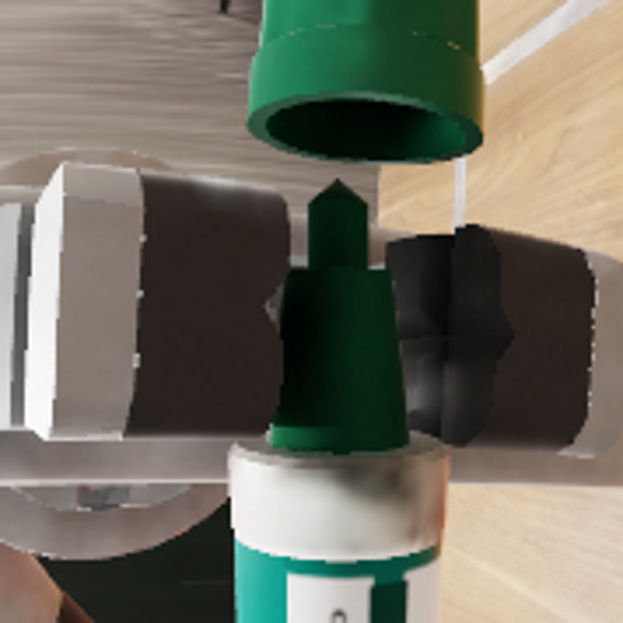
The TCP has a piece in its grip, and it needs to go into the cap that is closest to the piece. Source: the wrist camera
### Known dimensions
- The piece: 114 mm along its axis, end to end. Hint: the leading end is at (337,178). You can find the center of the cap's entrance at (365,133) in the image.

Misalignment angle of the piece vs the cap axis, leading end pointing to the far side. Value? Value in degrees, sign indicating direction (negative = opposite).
-7

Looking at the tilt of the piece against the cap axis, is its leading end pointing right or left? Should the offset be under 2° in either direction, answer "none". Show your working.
Leading end at (337,178)
30 mm back along its center line: (338,564)
If it were straight, that would be at (311,575)
The difference has a component of 26.3 px right
At about 12.87 px/mm, that's 26.3 / 12.87 = 2.0 mm
Its back end leans asin(2.0 / 30) = 4° that way, so its leading end points left
=> left
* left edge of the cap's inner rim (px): (264,128)
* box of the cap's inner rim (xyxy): [265, 98, 465, 161]
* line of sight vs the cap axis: 72°
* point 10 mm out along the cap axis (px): (358,260)
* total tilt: 8°
